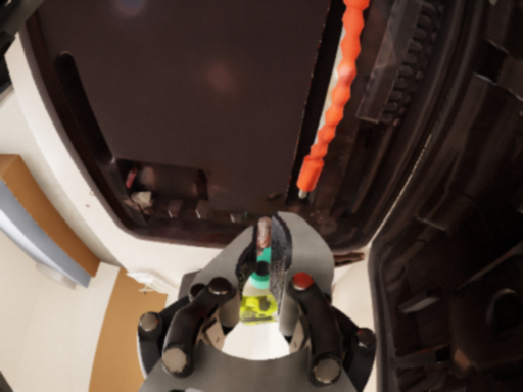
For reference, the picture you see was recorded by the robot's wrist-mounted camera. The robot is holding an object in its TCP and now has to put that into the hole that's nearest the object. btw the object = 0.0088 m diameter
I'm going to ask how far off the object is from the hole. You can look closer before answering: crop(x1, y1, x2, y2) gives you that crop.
crop(220, 200, 330, 310)
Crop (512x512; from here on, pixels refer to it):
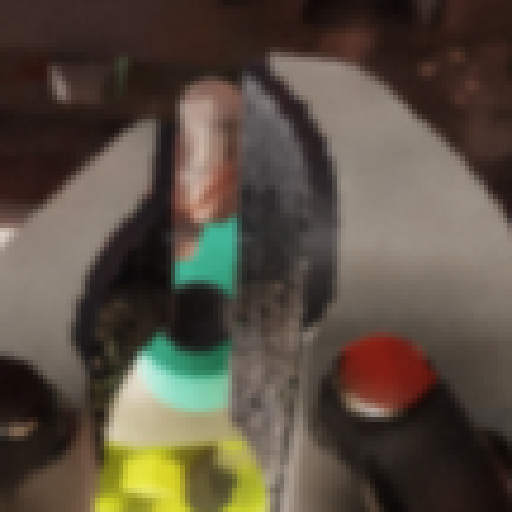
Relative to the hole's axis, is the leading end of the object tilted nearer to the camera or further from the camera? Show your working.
Leading end at (210,201)
20 mm back along its center line: (212,98)
If it were straight, that would be at (211,113)
The difference has a component of 15.9 px further from the camera
At about 7.08 px/mm, that's 15.9 / 7.08 = 2.2 mm
Its rear end leans asin(2.2 / 20) = 6° that way, so its leading end points nearer to the camera
Answer: Nearer
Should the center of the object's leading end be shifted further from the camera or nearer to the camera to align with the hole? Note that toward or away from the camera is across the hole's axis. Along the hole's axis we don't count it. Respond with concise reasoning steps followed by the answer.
Leading end at (210,201), hole at (197,316)
Gap along the axis ≈ 33.6 mm
Pushed straight in, it lands at (210,307)
Its miss has a component of 9.2 px further from the camera
Scale that way ≈ 5.75 px/mm
Offset = 9.2 / 5.75 = 1.6 mm
Answer: Nearer
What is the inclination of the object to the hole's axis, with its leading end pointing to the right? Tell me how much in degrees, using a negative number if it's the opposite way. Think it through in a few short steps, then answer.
Leading end at (210,201)
20 mm back along its center line: (212,98)
If it were straight, that would be at (211,113)
The difference has a component of 1.5 px to the right
At about 8.68 px/mm, that's 1.5 / 8.68 = 0.2 mm
Its rear end leans asin(0.2 / 20) = 1° that way, so its leading end points to the left
Answer: -1
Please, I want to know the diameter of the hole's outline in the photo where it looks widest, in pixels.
72 px
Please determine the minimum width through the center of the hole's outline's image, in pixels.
64 px
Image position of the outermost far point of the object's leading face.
(210,174)
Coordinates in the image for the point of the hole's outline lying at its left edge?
(161,316)
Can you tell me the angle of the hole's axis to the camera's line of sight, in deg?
24°
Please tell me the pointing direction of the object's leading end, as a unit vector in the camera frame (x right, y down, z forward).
[0.00, 0.75, 0.66]
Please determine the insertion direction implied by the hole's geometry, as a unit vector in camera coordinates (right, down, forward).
[0.01, 0.67, 0.74]
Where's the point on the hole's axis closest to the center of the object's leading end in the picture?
(195,211)
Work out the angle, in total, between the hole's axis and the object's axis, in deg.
6°
